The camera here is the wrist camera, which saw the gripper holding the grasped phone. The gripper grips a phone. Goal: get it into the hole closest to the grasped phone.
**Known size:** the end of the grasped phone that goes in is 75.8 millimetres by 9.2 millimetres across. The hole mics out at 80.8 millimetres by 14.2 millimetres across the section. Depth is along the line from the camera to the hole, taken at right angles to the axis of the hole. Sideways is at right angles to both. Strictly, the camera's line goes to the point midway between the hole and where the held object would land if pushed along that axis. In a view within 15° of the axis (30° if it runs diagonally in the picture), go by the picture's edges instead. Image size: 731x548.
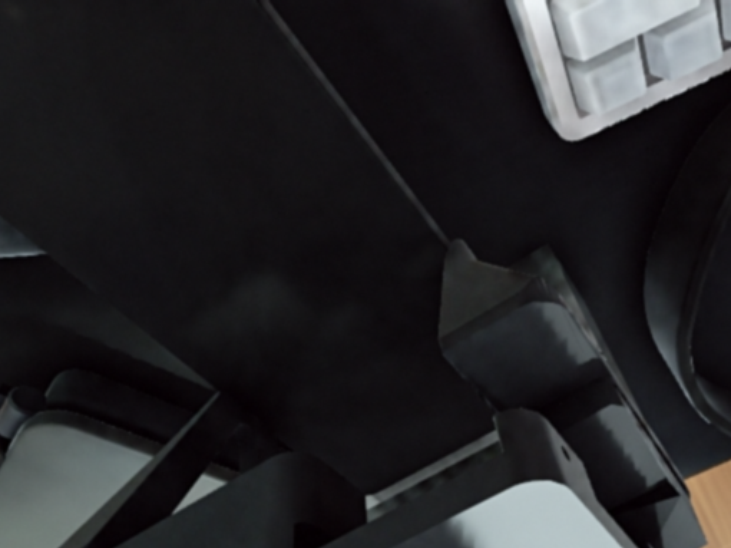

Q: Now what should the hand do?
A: It's lined up and straight, so guide it straight in.
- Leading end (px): (453, 443)
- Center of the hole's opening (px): (456, 444)
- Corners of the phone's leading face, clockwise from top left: (367, 478), (541, 383), (548, 403), (368, 499)
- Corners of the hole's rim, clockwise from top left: (355, 482), (559, 371), (571, 401), (356, 515)
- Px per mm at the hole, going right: 3.1
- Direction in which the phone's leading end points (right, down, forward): [0.53, 0.62, 0.58]
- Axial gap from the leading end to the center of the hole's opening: 3 mm
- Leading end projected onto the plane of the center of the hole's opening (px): (457, 447)
